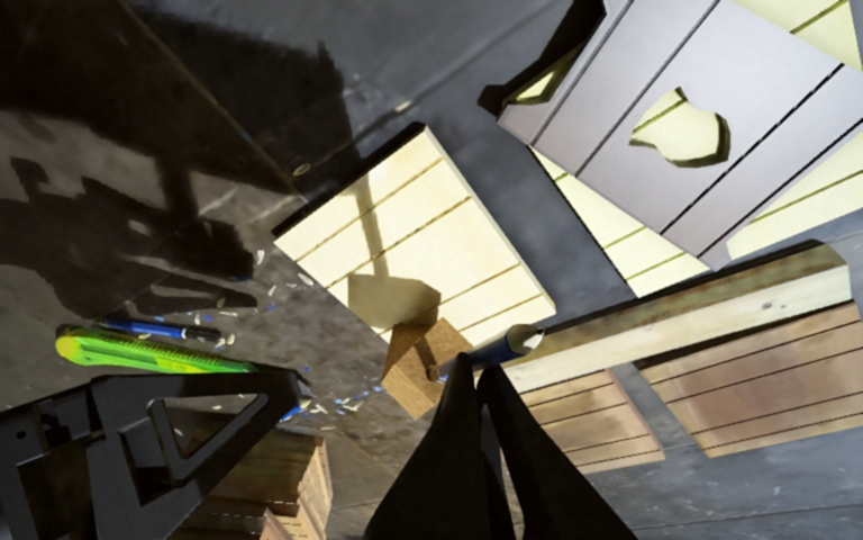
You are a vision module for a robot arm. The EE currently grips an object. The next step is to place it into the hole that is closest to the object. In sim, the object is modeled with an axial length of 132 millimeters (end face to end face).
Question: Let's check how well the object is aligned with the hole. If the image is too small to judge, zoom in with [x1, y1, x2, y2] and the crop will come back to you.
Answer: [400, 310, 520, 430]
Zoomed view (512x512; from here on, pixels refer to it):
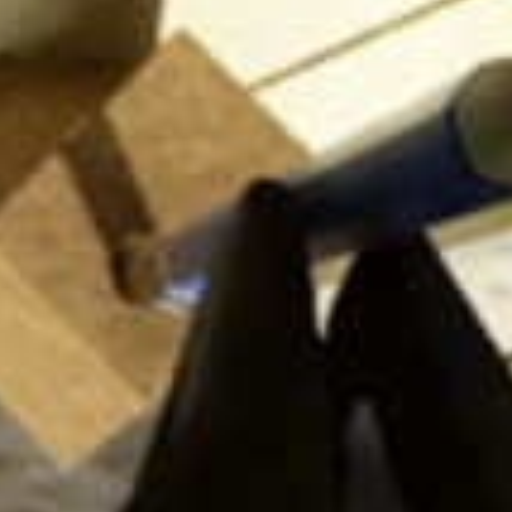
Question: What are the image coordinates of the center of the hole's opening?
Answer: (142, 270)
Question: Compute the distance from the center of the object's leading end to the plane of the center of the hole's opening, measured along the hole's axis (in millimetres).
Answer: 1.0 mm
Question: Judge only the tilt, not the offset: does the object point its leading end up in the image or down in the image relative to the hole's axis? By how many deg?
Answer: Up, 12 degrees
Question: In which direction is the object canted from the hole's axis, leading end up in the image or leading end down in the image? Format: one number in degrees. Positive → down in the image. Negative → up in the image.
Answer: -12
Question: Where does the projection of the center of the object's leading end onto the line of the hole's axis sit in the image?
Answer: (145, 268)
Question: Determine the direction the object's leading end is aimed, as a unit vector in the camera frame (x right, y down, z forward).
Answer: [-0.17, 0.31, 0.94]
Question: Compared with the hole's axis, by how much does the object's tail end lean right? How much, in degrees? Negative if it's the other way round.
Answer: -6
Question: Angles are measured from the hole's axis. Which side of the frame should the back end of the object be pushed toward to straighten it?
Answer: Right
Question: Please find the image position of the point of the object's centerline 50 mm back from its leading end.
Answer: (249, 239)
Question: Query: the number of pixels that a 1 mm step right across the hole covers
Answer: 8.0
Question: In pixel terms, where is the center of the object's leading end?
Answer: (155, 280)
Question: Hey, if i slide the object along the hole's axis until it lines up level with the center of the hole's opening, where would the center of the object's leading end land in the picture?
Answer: (152, 282)
